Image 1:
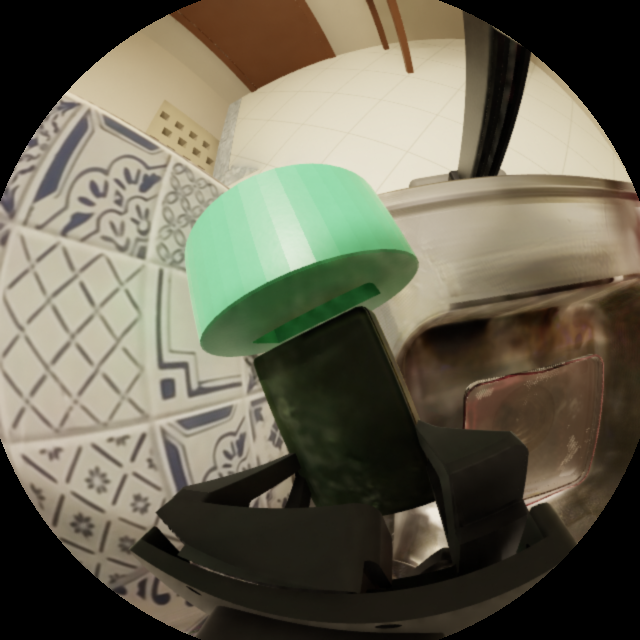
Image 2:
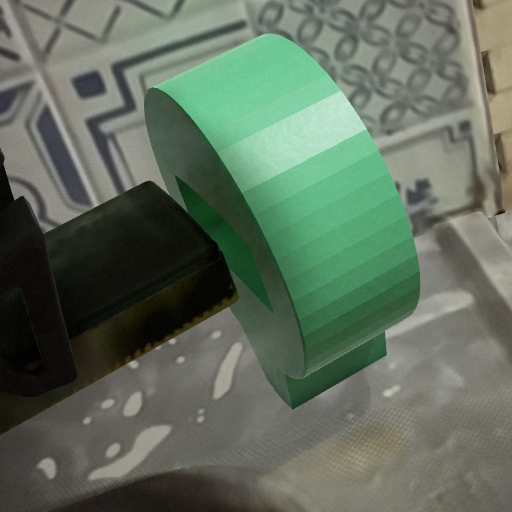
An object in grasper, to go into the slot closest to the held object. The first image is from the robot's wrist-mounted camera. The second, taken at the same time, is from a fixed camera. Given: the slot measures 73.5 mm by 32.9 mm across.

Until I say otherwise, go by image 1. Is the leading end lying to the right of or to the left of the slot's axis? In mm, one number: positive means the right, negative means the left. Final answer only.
-6

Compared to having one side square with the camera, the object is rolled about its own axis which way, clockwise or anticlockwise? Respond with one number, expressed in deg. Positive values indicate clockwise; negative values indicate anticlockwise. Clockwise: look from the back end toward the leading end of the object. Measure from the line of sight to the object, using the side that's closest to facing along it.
-23

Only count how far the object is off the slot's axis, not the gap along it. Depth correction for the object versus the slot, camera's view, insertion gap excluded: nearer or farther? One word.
farther

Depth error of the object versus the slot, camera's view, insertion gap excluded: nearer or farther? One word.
nearer

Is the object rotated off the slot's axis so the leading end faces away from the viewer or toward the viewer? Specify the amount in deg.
0 degrees

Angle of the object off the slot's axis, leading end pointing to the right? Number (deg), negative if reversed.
-1

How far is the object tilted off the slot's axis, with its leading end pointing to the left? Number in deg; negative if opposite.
1
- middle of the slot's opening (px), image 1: (315, 317)
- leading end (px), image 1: (309, 333)
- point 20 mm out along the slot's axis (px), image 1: (328, 352)
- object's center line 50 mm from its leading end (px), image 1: (346, 421)
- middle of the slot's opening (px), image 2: (219, 237)
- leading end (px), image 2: (194, 232)
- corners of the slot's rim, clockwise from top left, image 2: (171, 168), (248, 242), (274, 314), (196, 233)
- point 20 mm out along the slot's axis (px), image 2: (173, 261)
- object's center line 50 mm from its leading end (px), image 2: (76, 295)
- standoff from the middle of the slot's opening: 8 mm
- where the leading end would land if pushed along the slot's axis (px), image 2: (211, 223)
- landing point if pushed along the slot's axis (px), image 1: (304, 320)
